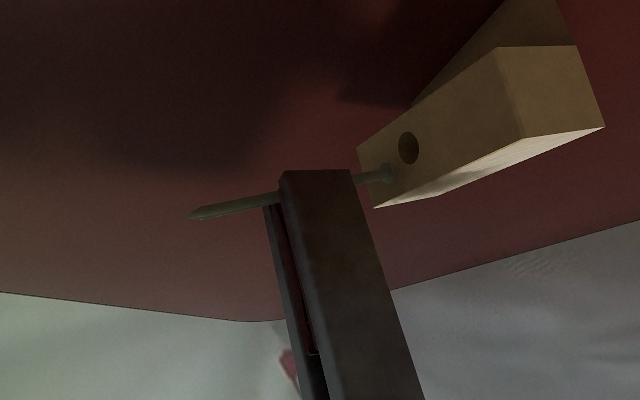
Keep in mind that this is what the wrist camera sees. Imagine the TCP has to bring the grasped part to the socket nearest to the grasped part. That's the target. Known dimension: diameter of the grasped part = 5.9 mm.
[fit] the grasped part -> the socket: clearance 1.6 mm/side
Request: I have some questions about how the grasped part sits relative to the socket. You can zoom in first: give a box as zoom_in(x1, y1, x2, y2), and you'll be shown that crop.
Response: zoom_in(320, 120, 450, 250)
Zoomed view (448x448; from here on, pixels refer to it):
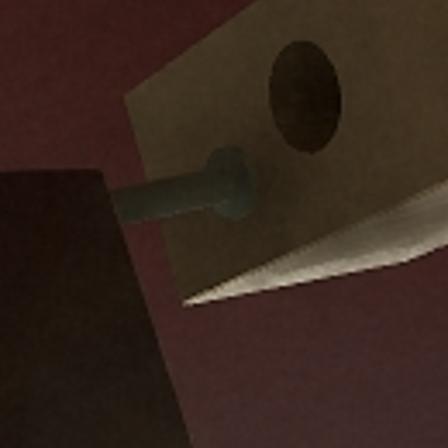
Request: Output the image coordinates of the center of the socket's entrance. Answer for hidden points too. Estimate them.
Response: (304, 97)
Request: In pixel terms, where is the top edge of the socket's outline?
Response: (296, 39)
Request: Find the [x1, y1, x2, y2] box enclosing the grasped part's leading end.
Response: [212, 145, 260, 216]
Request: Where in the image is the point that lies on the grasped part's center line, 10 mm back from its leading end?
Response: (139, 202)
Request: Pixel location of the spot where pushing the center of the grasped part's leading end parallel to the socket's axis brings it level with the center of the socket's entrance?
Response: (271, 175)
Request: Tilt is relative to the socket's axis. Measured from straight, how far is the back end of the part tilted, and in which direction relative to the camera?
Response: 4°, toward the camera
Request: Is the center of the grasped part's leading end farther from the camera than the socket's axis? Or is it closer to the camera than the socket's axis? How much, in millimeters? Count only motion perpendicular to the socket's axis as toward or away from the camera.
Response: farther, 5.7 mm
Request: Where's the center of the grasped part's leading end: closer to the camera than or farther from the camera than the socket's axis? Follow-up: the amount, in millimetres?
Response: farther, 5.7 mm
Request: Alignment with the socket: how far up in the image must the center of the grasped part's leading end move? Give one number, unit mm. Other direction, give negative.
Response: 5.9
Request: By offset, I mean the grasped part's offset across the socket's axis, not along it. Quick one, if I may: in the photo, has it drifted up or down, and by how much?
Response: Down, 5.9 mm
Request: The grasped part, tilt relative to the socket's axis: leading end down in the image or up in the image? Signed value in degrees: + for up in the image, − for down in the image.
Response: 2
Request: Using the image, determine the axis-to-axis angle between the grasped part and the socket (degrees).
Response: 5 degrees
